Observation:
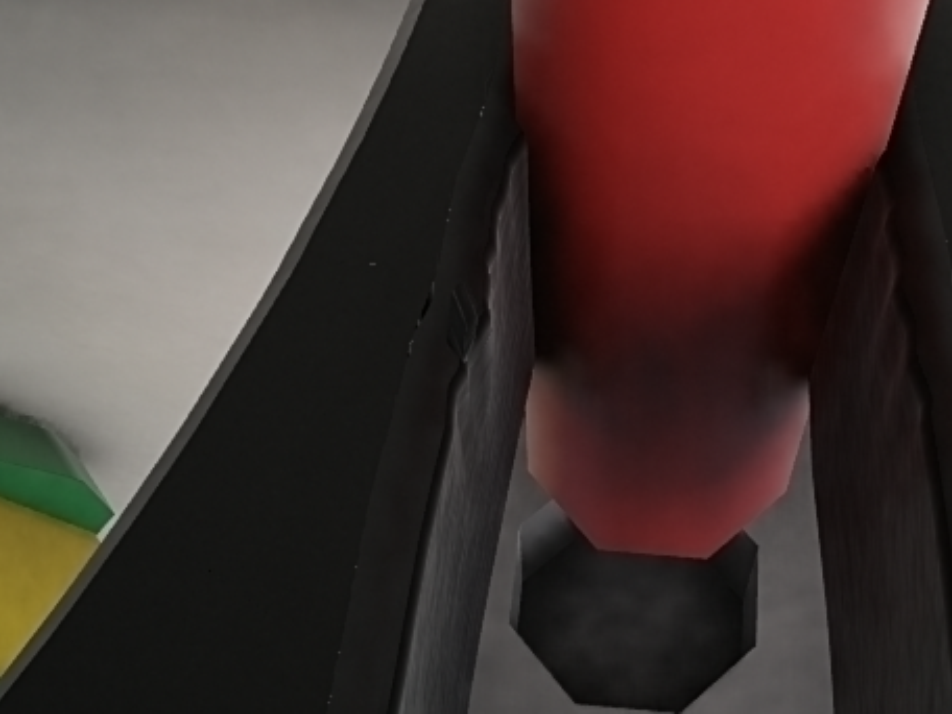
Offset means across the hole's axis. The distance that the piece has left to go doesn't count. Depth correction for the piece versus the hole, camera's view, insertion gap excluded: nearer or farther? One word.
nearer

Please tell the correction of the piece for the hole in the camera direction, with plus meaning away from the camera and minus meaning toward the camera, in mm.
-3 mm
